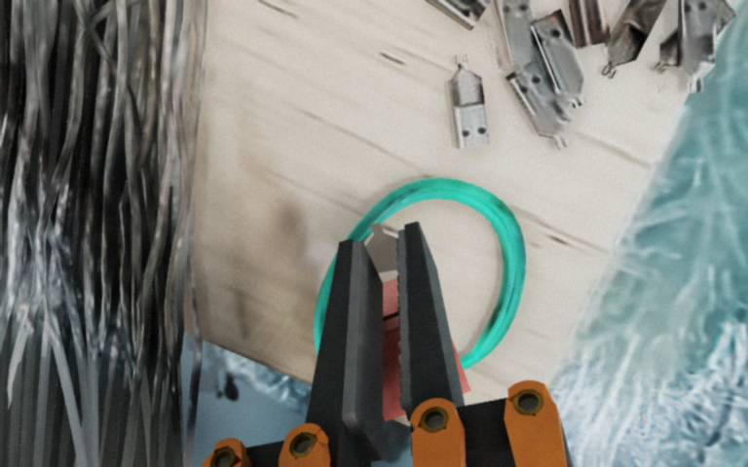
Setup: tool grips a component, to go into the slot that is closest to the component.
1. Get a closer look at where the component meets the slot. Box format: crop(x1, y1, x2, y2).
crop(320, 160, 490, 330)
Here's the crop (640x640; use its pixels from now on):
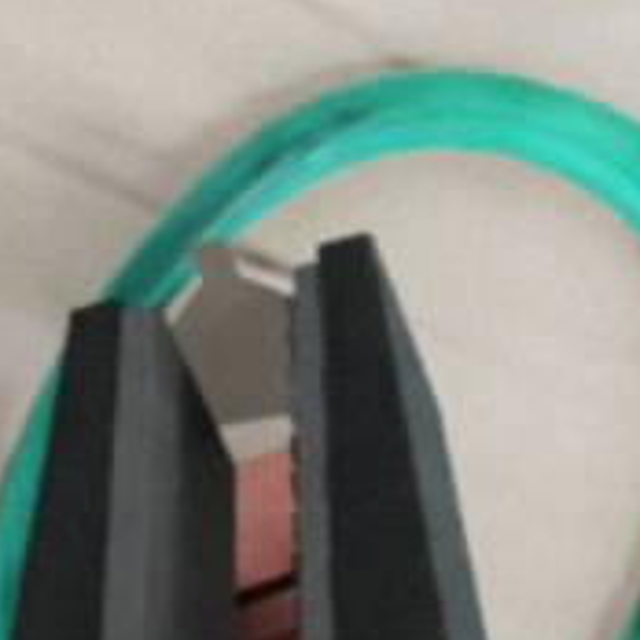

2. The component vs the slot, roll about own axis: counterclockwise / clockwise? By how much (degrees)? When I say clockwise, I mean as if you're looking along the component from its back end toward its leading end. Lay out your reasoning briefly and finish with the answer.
Across its leading end, its midline runs from (208, 441) to (347, 416)
Matched to the slot, that would run from (209, 455) to (345, 402)
So it's rolled about 18° clockwise
=> Clockwise, 18°

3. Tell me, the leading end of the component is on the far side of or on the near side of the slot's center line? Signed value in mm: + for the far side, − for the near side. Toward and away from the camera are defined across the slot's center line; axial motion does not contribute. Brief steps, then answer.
Leading end at (277, 429), slot at (304, 575)
Gap along the axis ≈ 13.2 mm
Pushed straight in, it lands at (331, 572)
Its miss has a component of 6.5 px to the near side
Scale that way ≈ 3.2 px/mm
Offset = 6.5 / 3.2 = 2.0 mm
=> -2.0

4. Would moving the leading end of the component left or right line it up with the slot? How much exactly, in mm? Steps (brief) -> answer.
Leading end at (277, 429), slot at (304, 575)
Gap along the axis ≈ 13.2 mm
Pushed straight in, it lands at (331, 572)
Its miss has a component of 26.6 px right
Scale that way ≈ 11.8 px/mm
Offset = 26.6 / 11.8 = 2.3 mm
=> Left, 2.3 mm

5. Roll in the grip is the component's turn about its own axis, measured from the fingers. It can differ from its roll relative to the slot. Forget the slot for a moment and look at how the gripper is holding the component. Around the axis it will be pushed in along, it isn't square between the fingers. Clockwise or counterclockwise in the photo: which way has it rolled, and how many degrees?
clockwise, 6 degrees

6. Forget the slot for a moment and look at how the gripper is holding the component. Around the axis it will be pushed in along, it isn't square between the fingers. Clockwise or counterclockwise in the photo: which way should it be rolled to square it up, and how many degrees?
counterclockwise, 6 degrees

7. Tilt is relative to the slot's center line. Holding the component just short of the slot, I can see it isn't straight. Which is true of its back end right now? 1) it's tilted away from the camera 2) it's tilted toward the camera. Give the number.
2
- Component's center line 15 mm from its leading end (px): (218, 292)
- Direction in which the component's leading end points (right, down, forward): [0.33, 0.77, 0.55]
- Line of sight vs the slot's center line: 74°
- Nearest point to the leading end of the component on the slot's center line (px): (250, 433)
